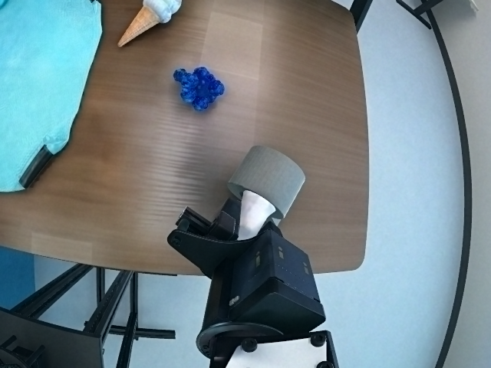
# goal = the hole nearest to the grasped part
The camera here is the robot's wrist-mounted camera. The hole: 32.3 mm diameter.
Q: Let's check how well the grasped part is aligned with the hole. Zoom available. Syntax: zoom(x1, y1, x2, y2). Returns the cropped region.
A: zoom(200, 170, 300, 270)
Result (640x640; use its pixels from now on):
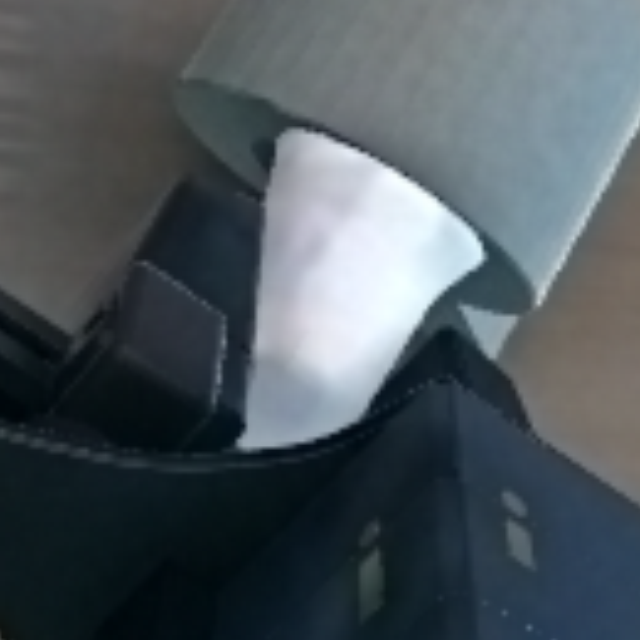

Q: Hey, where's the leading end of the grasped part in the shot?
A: [383, 194]

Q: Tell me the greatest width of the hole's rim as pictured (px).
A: 233 px

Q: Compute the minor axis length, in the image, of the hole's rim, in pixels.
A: 50 px

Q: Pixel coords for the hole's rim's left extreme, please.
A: [250, 144]

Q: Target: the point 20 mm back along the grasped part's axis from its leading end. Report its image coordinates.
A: [298, 330]

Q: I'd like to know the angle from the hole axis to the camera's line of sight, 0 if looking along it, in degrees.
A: 78 deg

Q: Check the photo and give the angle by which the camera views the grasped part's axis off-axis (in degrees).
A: 78 deg

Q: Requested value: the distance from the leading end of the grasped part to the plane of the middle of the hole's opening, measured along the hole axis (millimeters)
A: 1.5 mm

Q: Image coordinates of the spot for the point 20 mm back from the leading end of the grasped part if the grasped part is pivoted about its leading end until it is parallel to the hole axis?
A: [300, 331]

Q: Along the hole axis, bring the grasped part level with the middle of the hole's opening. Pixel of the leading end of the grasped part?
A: [389, 184]

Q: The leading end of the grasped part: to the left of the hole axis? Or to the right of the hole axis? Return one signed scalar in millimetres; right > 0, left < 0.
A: 2.9

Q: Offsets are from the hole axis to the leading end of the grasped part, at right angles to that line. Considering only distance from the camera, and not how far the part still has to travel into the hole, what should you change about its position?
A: Move it farther from the camera

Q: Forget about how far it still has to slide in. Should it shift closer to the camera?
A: No

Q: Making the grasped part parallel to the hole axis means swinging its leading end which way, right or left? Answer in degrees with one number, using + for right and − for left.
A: 0

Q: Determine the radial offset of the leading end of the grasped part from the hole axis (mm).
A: 22.4 mm
